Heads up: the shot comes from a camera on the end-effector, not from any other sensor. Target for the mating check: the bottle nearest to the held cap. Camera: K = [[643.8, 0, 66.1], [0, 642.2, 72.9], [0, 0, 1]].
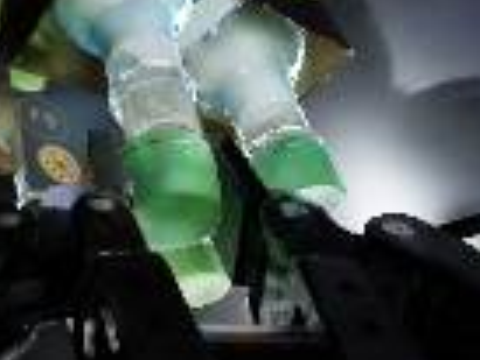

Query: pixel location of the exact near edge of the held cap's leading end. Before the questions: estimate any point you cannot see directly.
[153, 129]
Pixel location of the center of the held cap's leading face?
[162, 160]
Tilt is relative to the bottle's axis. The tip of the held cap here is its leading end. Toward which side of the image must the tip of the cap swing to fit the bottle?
Left
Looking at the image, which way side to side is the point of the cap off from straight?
Right
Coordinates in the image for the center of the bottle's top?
[165, 142]
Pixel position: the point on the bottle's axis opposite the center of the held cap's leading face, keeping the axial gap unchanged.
[173, 172]
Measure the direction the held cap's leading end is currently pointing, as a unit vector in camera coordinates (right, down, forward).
[0.00, -0.70, 0.72]
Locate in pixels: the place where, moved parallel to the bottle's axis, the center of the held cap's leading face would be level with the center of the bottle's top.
[154, 130]
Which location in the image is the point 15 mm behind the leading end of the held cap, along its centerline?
[169, 209]
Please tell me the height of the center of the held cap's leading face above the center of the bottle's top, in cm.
1.03 cm
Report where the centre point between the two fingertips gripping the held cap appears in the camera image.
[156, 165]
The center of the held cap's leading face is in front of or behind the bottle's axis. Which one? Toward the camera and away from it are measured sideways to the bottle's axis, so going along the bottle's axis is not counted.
in front
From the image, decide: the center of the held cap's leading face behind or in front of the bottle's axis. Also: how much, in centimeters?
in front, 0.62 cm
